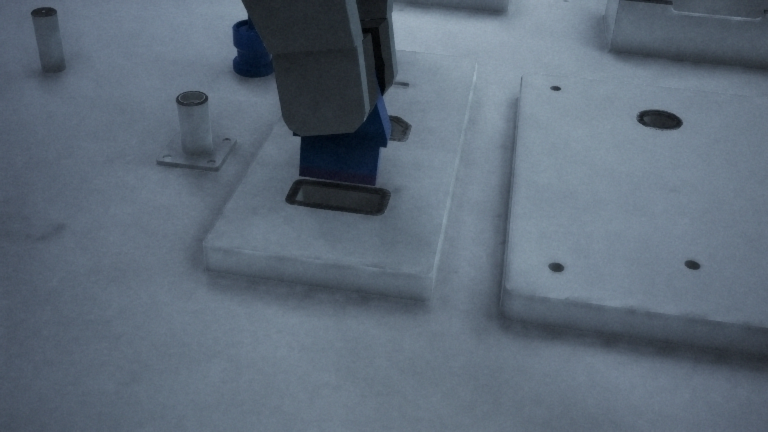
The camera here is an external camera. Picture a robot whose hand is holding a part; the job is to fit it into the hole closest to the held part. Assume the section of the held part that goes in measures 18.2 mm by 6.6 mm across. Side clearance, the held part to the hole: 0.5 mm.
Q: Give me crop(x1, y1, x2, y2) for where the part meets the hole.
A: crop(280, 110, 420, 250)
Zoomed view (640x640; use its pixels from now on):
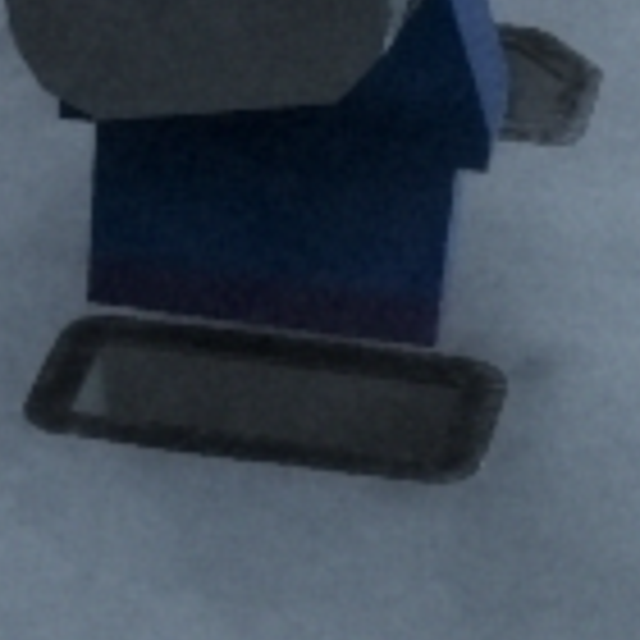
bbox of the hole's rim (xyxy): [65, 336, 462, 458]
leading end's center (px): [270, 302]
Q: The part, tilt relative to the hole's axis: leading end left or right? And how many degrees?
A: 4 degrees left
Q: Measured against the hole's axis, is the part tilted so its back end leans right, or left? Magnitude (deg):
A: 4 degrees right
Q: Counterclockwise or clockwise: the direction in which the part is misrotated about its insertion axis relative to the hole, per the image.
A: counterclockwise
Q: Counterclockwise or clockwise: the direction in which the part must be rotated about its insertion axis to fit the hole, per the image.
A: clockwise
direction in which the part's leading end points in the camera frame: [-0.10, 0.90, 0.42]
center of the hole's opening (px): [266, 396]
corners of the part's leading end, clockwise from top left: [109, 258], [449, 301], [436, 348], [85, 303]
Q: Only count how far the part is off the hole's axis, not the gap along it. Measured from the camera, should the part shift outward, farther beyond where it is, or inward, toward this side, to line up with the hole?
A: Inward
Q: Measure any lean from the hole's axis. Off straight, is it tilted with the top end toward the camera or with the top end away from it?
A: Top away
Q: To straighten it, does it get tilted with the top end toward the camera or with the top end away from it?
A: Top toward
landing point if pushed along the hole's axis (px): [269, 380]
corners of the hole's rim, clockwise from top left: [101, 336], [462, 380], [437, 458], [65, 412]
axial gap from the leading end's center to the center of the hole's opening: 5 mm
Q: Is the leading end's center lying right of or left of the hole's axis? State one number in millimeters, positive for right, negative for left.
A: 0
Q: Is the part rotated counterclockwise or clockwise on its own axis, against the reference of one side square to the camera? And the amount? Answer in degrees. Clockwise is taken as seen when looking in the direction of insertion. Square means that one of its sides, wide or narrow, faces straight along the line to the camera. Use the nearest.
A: 6 degrees clockwise
